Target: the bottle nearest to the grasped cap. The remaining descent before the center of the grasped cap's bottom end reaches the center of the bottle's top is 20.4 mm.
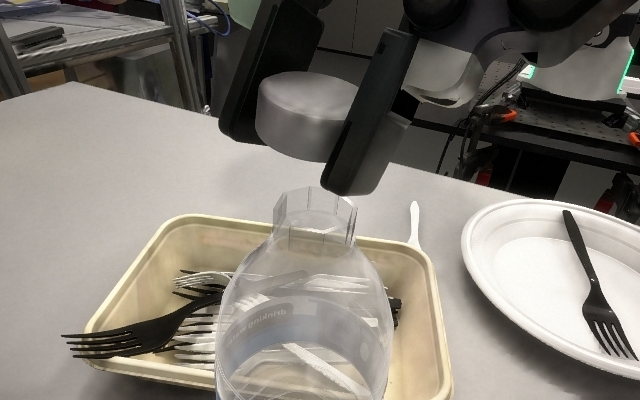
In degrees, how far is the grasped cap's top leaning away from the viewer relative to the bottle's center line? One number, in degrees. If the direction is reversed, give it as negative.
-3

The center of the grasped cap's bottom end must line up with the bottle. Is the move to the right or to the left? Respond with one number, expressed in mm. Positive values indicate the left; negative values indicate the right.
-3.2

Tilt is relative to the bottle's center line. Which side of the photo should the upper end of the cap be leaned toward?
The left.

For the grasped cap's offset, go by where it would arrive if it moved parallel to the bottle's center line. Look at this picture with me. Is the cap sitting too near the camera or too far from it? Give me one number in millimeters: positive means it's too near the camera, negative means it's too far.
-3.8 mm

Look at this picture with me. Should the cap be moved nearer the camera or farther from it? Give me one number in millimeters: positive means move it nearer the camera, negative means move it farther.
+3.8 mm

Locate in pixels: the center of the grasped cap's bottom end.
(310, 134)

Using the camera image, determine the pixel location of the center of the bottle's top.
(316, 207)

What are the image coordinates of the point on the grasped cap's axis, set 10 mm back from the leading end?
(317, 99)

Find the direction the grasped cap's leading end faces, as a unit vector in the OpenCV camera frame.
[-0.18, 0.80, 0.58]

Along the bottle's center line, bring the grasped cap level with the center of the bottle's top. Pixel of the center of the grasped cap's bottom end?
(305, 199)
